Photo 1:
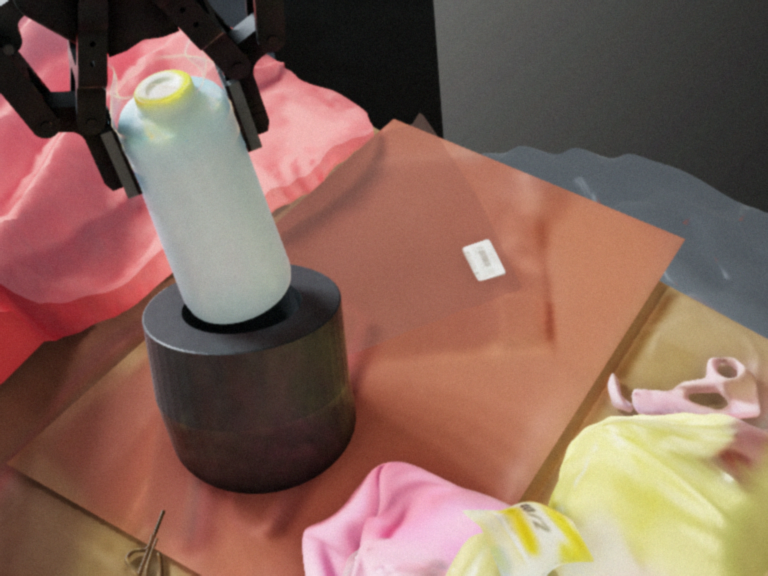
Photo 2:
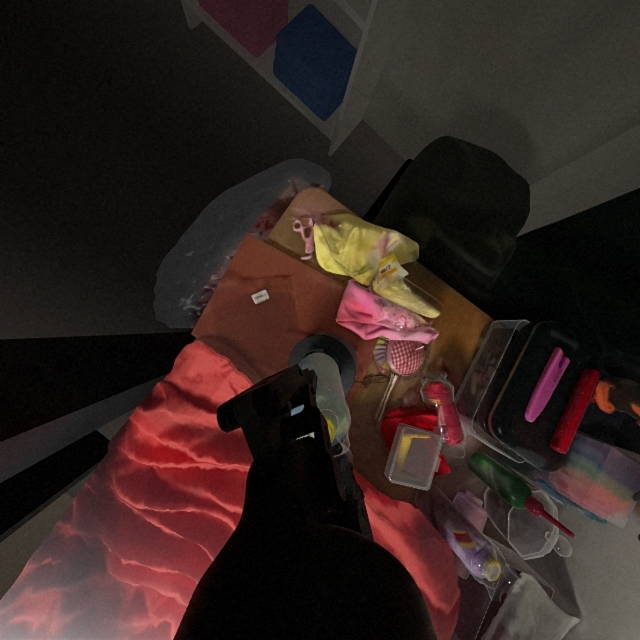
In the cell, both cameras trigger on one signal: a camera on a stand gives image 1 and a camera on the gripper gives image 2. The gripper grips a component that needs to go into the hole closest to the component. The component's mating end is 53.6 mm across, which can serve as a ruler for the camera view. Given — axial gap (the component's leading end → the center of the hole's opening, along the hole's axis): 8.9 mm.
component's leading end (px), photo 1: (239,288)
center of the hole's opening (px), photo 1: (241,305)
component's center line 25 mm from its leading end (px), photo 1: (224,250)
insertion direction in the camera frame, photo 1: [0.08, 0.89, 0.44]
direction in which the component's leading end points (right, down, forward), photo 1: [0.22, 0.73, 0.65]
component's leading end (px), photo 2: (318,371)
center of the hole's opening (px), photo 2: (320,369)
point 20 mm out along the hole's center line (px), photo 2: (315,373)
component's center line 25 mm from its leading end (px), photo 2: (318,379)
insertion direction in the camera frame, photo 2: [0.27, -0.02, 0.96]
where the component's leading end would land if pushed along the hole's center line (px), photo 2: (320,369)
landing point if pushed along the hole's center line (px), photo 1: (241,305)

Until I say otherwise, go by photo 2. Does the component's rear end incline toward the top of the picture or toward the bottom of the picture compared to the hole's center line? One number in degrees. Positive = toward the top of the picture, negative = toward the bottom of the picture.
-6

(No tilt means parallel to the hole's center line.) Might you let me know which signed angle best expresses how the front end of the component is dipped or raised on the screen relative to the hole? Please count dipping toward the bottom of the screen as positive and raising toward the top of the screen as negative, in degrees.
-6°

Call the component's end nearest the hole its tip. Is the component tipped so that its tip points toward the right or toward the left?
Its tip points toward the left.

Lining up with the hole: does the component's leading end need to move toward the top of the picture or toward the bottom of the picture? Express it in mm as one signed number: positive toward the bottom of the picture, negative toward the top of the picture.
0.1

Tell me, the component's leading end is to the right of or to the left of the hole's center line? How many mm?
0.1 mm left

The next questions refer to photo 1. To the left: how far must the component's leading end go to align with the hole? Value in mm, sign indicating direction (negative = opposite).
0.2
